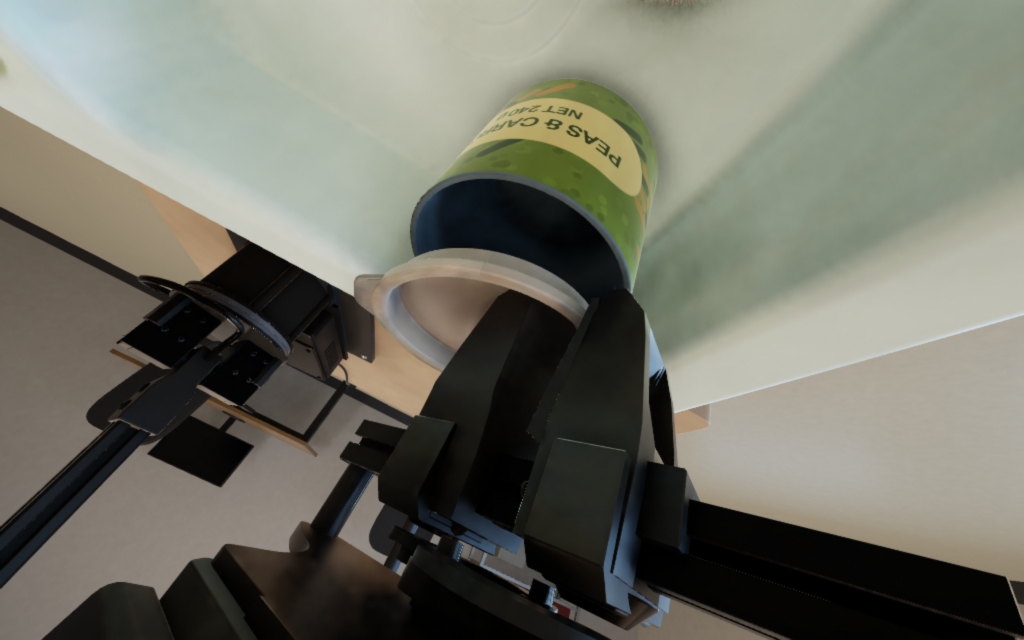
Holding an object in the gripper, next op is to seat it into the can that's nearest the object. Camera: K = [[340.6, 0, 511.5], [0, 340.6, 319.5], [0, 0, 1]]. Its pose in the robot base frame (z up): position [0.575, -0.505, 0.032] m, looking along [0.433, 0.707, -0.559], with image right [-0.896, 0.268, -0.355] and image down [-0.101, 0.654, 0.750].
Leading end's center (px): (496, 319)
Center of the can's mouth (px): (512, 281)
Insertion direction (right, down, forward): [0.35, -0.75, 0.56]
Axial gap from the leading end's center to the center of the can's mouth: 7.0 mm
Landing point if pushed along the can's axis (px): (504, 302)
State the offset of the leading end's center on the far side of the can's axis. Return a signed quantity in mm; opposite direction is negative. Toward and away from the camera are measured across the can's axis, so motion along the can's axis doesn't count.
10.4
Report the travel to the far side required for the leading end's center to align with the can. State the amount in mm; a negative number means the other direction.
-10.4
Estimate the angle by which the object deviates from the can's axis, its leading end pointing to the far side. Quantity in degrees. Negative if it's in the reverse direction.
-1
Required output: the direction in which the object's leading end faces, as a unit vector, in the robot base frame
[0.10, -0.10, -0.99]
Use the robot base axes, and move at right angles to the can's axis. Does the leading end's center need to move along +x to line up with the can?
No
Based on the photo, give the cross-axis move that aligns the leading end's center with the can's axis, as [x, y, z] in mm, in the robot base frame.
[-5.2, -9.1, 0.0]
